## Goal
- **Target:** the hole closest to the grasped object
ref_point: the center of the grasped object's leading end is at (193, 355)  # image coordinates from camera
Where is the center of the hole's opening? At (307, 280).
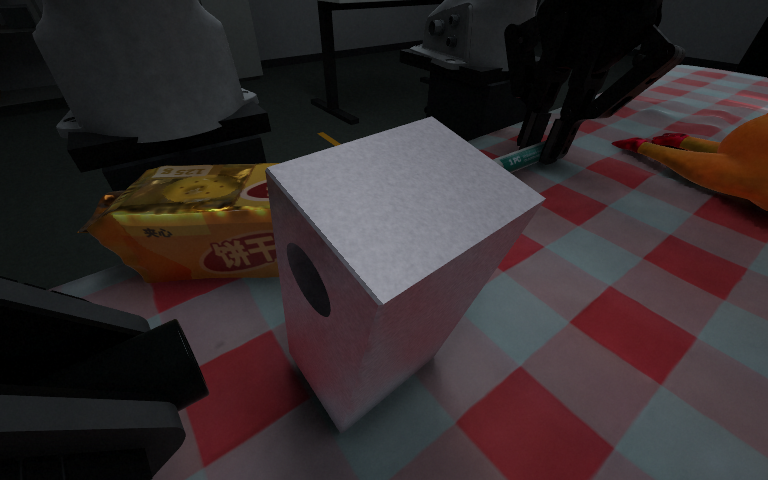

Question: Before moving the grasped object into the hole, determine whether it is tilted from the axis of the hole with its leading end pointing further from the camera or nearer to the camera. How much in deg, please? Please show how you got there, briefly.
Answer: Leading end at (193, 355)
10 mm back along its center line: (133, 385)
If it were straight, that would be at (135, 387)
The difference has a component of 0.5 px nearer to the camera
At about 1.33 px/mm, that's 0.5 / 1.33 = 0.4 mm
Its back end leans asin(0.4 / 10) = 2° that way, so its leading end points further from the camera
Final answer: 2° further
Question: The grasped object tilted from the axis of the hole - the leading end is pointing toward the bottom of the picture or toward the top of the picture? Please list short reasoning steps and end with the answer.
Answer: Leading end at (193, 355)
10 mm back along its center line: (133, 385)
If it were straight, that would be at (135, 387)
The difference has a component of 2.9 px toward the top of the picture
At about 5.58 px/mm, that's 2.9 / 5.58 = 0.5 mm
Its back end leans asin(0.5 / 10) = 3° that way, so its leading end points toward the bottom of the picture
Final answer: Down
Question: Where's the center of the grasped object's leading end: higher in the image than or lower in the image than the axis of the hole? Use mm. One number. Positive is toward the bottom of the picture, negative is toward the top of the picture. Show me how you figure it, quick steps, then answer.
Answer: Leading end at (193, 355), hole at (307, 280)
Gap along the axis ≈ 26.3 mm
Pushed straight in, it lands at (311, 291)
Its miss has a component of 11.6 px toward the bottom of the picture
Scale that way ≈ 4.3 px/mm
Offset = 11.6 / 4.3 = 2.7 mm
Final answer: 2.7
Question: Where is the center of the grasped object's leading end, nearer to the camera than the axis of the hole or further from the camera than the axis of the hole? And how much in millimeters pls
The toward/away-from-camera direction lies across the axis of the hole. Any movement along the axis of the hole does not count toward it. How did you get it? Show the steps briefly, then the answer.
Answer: Leading end at (193, 355), hole at (307, 280)
Gap along the axis ≈ 26.3 mm
Pushed straight in, it lands at (311, 291)
Its miss has a component of 1.7 px further from the camera
Scale that way ≈ 1.21 px/mm
Offset = 1.7 / 1.21 = 1.4 mm
Final answer: 1.4 mm further
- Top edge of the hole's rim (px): (288, 243)
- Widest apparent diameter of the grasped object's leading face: 84 px
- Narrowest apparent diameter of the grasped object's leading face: 2 px
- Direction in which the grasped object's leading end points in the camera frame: [0.77, -0.35, 0.53]
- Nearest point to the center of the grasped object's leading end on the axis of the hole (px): (186, 343)
